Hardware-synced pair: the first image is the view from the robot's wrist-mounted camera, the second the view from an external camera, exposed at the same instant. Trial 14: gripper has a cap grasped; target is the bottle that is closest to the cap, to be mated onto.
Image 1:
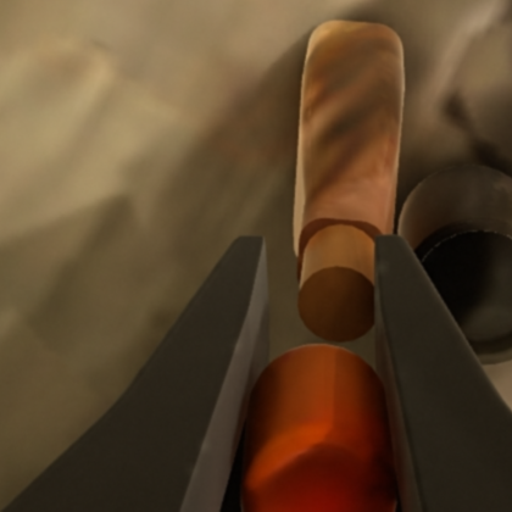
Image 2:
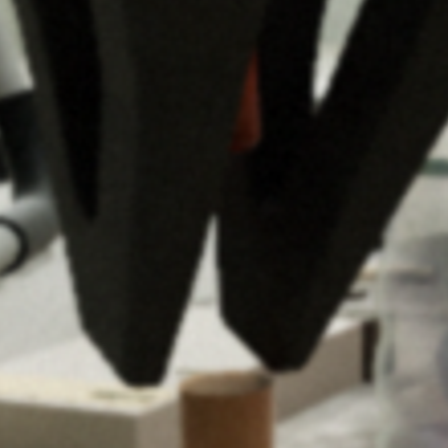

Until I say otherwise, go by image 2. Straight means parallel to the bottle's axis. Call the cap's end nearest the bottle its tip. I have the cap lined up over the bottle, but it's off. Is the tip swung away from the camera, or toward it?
Toward the camera.
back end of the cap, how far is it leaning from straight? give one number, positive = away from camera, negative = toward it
+8°
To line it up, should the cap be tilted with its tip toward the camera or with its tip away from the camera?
Tilt it 8° with its tip away from the camera.
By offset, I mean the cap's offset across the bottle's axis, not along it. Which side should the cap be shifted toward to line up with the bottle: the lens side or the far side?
the lens side
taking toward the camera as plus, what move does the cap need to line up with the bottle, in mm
+3.5 mm
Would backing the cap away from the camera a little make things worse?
Yes
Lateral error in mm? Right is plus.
-2.4 mm
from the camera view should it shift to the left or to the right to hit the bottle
to the right
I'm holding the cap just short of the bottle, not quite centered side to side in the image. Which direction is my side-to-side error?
Leftward.
